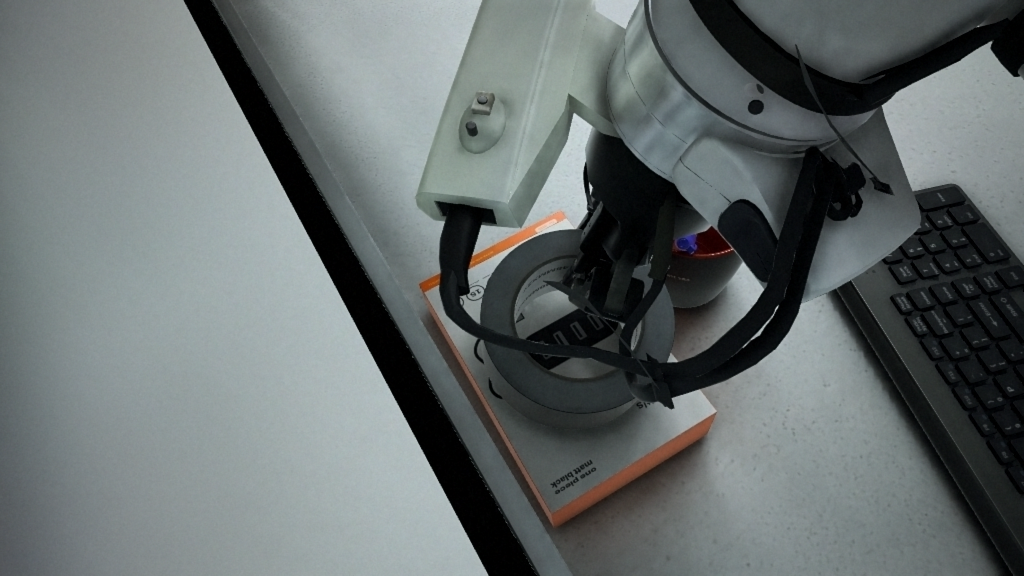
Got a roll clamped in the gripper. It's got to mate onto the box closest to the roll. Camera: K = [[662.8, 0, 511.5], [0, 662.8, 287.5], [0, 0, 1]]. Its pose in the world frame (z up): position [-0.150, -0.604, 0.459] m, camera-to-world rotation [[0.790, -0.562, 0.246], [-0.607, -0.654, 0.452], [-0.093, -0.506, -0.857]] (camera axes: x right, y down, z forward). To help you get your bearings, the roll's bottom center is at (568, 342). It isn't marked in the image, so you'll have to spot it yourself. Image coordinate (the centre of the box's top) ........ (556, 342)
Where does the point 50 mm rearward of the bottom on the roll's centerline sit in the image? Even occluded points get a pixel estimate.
(577, 316)

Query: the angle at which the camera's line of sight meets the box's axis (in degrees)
26°

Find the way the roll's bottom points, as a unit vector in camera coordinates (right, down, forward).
[-0.03, 0.39, 0.92]

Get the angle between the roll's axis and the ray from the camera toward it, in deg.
19°

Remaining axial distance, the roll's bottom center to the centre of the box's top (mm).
15 mm

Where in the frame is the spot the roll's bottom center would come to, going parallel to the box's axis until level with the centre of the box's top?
(568, 351)

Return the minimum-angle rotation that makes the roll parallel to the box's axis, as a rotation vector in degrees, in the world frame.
[-10, -1, 0]

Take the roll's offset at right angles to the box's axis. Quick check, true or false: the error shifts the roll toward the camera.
True

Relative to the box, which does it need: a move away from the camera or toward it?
away

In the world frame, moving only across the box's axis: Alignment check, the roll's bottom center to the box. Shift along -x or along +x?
-x

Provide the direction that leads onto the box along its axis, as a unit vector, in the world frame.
[0.00, 0.00, -1.00]

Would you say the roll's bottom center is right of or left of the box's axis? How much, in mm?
Right, 8 mm

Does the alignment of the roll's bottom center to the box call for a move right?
No

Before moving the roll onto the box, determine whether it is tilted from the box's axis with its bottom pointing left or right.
Left

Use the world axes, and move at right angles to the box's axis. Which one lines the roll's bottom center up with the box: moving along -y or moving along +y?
+y

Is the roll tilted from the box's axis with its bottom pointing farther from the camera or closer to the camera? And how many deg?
Farther, 8°

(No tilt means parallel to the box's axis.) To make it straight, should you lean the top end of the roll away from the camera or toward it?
away
